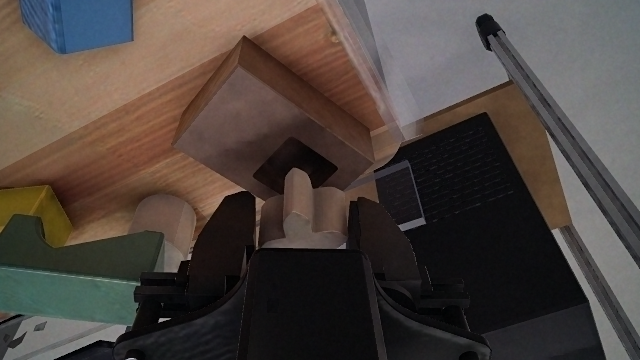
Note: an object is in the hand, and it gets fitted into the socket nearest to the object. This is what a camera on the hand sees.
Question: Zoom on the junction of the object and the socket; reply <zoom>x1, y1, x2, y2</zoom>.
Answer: <zoom>200, 110, 400, 310</zoom>
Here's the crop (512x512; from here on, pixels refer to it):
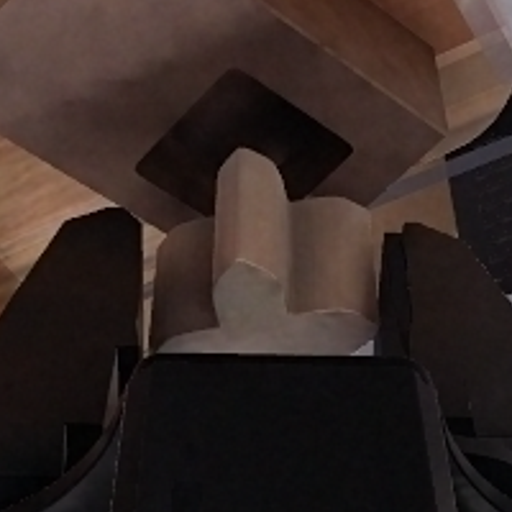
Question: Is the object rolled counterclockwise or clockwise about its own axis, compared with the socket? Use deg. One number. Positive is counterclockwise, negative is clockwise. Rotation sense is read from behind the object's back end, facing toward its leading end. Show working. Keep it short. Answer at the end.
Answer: Across its leading end, its midline runs from (194, 198) to (327, 262)
Matched to the socket, that would run from (200, 192) to (321, 267)
So it's rolled about 7° counterclockwise
Answer: +7
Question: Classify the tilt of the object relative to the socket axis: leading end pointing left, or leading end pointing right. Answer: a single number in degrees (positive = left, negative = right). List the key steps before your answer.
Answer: Leading end at (262, 231)
20 mm back along its center line: (262, 324)
If it were straight, that would be at (262, 323)
The difference has a component of 0.2 px left
At about 7.06 px/mm, that's 0.2 / 7.06 = 0.0 mm
Its back end leans asin(0.0 / 20) = 0° that way
Answer: 0
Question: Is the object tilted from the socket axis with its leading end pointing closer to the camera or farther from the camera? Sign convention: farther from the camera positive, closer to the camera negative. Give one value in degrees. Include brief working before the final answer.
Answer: Leading end at (262, 231)
20 mm back along its center line: (262, 324)
If it were straight, that would be at (262, 323)
The difference has a component of 1.1 px farther from the camera
At about 5.04 px/mm, that's 1.1 / 5.04 = 0.2 mm
Its back end leans asin(0.2 / 20) = 1° that way, so its leading end points closer to the camera
Answer: -1
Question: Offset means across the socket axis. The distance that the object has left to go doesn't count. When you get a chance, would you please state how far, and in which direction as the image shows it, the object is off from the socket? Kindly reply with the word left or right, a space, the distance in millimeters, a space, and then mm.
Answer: right 3.1 mm
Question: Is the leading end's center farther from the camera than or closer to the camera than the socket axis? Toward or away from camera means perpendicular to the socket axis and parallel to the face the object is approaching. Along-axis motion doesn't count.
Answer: farther
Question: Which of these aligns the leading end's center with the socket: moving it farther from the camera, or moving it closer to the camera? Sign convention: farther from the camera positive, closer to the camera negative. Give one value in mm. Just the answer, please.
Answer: -5.7
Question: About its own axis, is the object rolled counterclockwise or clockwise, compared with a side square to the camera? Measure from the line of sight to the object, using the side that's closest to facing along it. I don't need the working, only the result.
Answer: clockwise
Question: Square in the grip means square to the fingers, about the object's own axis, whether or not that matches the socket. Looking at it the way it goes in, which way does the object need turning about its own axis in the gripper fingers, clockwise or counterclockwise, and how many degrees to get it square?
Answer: 31° counterclockwise
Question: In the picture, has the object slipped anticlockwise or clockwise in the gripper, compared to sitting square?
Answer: clockwise
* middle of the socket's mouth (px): (243, 159)
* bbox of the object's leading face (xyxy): [153, 142, 374, 310]
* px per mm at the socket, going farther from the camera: 5.0
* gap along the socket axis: 10.6 mm
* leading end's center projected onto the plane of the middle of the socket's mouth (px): (262, 187)
